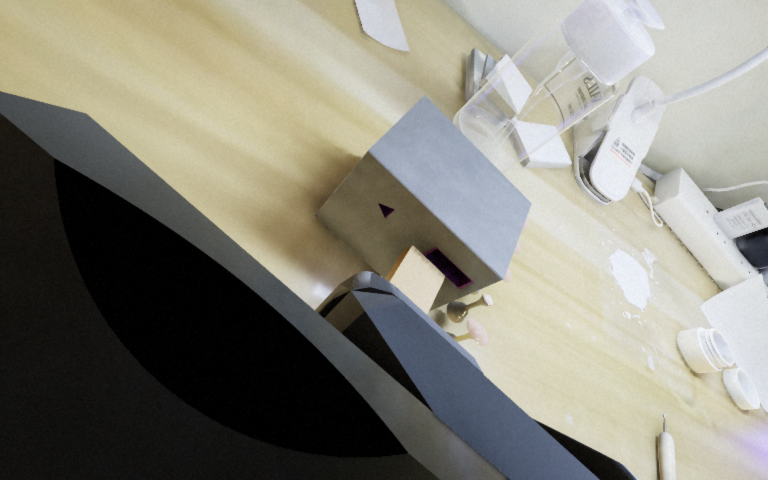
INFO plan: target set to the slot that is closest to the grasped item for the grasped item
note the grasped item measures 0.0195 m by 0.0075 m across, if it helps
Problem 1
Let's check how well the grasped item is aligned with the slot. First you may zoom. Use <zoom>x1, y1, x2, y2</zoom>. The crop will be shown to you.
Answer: <zoom>380, 180, 500, 300</zoom>
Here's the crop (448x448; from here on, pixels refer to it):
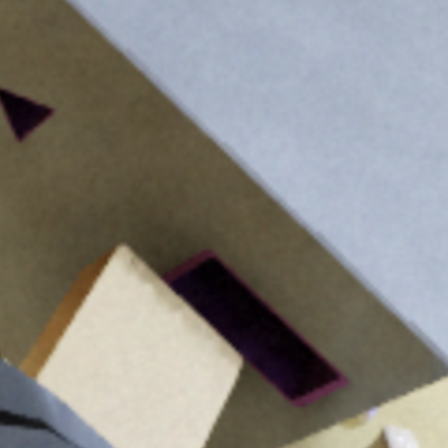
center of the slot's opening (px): (253, 330)
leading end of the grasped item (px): (163, 312)
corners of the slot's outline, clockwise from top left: (167, 284), (213, 255), (342, 377), (292, 400)
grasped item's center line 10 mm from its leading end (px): (130, 372)
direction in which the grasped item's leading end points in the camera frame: [0.42, -0.59, 0.69]
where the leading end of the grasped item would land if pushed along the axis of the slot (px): (184, 277)
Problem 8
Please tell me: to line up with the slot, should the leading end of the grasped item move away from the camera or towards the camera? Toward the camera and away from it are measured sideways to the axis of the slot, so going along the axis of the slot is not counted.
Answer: away
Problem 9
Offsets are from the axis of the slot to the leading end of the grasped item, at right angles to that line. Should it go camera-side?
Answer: No.
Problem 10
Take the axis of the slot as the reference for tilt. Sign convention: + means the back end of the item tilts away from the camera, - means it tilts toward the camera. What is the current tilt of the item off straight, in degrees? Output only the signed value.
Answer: -4
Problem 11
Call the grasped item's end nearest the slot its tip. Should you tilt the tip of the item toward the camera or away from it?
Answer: toward
